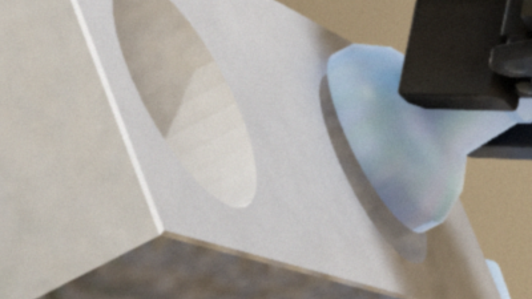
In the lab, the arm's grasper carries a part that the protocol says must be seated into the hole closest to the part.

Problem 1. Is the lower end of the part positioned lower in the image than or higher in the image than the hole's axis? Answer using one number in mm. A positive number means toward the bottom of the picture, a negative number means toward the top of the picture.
-4
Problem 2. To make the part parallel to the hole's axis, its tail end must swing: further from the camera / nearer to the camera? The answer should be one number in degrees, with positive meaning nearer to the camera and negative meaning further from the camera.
0
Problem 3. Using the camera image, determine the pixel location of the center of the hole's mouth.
(374, 168)
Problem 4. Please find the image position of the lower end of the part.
(378, 142)
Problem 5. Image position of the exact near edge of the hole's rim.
(348, 182)
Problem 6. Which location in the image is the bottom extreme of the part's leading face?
(423, 231)
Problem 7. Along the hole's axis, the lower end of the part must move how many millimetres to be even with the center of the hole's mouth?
3 mm
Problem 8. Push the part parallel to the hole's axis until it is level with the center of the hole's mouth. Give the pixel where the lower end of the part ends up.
(366, 149)
